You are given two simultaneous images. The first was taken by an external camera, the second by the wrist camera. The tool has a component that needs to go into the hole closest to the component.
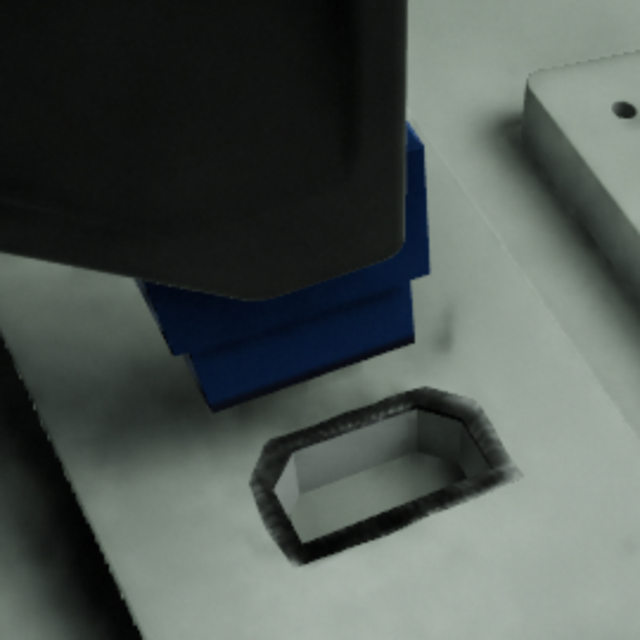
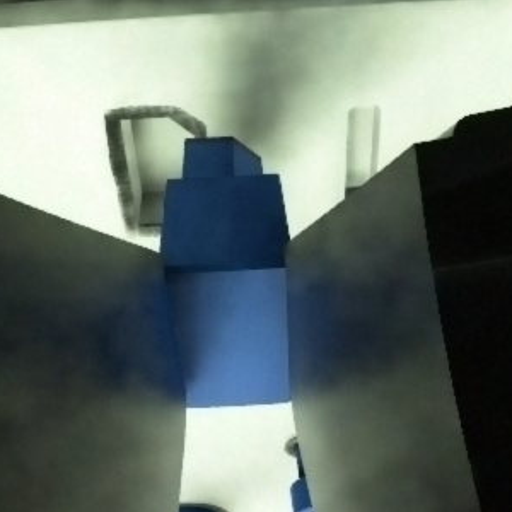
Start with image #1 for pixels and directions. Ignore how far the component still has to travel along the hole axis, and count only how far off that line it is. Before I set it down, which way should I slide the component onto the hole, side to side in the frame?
Right
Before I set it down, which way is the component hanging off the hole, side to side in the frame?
Left
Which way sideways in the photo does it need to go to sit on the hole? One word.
right
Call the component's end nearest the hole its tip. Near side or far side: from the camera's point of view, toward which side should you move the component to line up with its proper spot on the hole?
Near side
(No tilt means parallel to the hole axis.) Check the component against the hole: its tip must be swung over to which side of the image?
Left
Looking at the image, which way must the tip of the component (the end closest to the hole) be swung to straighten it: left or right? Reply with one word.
left
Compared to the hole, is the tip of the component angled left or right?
Right.
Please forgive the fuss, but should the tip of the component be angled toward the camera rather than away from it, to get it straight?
Yes
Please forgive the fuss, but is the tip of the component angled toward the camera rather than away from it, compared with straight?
No
